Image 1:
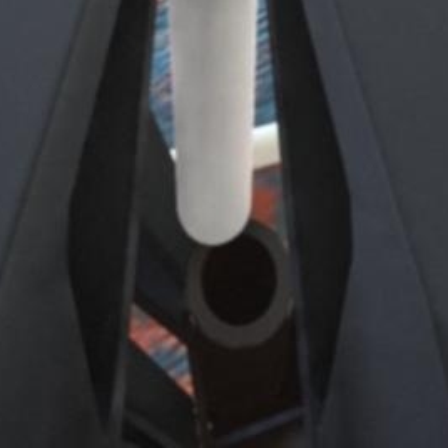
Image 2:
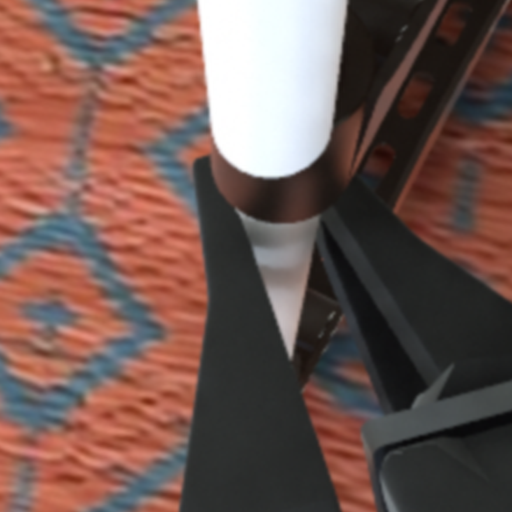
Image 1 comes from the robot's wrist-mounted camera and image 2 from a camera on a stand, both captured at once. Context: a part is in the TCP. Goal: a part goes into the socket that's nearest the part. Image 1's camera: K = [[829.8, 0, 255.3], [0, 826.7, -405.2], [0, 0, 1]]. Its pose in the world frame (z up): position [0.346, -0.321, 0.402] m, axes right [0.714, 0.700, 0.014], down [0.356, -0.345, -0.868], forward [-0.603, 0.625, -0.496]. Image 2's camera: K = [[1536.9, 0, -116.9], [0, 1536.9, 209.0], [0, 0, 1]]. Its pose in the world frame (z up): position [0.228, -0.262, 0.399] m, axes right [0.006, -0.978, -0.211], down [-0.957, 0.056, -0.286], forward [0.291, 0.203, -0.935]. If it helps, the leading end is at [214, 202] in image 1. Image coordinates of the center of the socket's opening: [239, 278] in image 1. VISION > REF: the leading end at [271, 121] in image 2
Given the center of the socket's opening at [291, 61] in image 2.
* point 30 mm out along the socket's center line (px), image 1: [239, 192]
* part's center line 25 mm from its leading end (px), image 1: [213, 123]
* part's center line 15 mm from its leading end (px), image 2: [271, 75]
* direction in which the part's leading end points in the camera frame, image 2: [0.23, 0.27, 0.93]
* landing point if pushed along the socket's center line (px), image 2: [269, 139]
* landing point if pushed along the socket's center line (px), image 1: [214, 219]

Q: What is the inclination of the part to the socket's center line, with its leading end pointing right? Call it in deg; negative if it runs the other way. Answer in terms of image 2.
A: 1

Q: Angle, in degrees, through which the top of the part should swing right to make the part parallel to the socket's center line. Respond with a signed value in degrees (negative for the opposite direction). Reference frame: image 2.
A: 1

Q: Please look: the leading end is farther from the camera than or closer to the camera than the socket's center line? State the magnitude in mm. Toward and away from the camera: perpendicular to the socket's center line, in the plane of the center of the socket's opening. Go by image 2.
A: 10.1 mm closer

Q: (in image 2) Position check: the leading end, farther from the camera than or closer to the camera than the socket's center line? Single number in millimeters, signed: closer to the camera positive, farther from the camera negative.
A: 10.1

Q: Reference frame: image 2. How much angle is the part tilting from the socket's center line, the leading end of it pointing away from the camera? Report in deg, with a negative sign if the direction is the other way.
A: 1

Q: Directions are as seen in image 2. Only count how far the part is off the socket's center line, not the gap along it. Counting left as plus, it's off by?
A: 1.7 mm
